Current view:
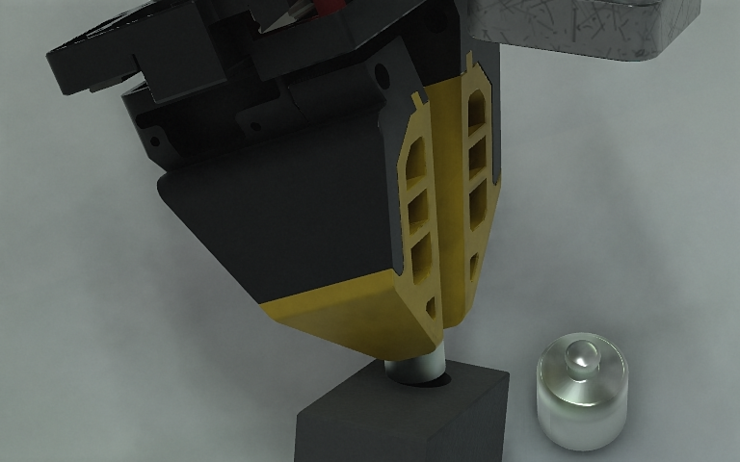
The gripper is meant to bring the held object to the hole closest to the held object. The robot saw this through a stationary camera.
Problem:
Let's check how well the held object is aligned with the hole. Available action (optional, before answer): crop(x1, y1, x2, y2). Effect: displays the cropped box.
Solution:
crop(350, 340, 470, 460)
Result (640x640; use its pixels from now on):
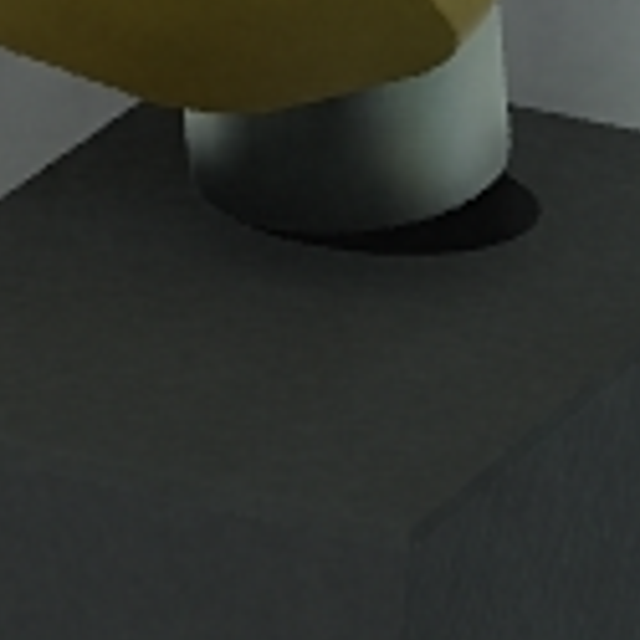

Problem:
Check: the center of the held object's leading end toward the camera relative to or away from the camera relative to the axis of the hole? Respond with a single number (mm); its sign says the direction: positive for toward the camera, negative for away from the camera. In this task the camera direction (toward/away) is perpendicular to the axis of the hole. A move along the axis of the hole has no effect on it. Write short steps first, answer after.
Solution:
Leading end at (351, 172), hole at (374, 197)
Gap along the axis ≈ 2.0 mm
Pushed straight in, it lands at (347, 215)
Its miss has a component of 19.3 px toward the camera
Scale that way ≈ 7.34 px/mm
Offset = 19.3 / 7.34 = 2.6 mm
So: 2.6

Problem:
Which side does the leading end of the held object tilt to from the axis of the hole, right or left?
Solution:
right

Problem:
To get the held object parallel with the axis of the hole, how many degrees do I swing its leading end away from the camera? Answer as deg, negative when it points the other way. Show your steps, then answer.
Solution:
If it were straight, the held object would be seen about 71° from end-on
It's seen about 66° from end-on
Its tail end leans 71 - 66 = 5° toward the camera, so its leading end points away from the camera
So: -5

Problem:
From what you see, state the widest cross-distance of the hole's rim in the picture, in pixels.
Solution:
333

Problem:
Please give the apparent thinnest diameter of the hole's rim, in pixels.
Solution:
110

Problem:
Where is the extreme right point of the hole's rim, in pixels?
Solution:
(541, 211)

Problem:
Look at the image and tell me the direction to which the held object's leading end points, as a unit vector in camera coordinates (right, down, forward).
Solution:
[0.09, 0.94, 0.34]

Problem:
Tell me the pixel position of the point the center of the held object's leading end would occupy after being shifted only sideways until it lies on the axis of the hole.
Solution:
(377, 155)
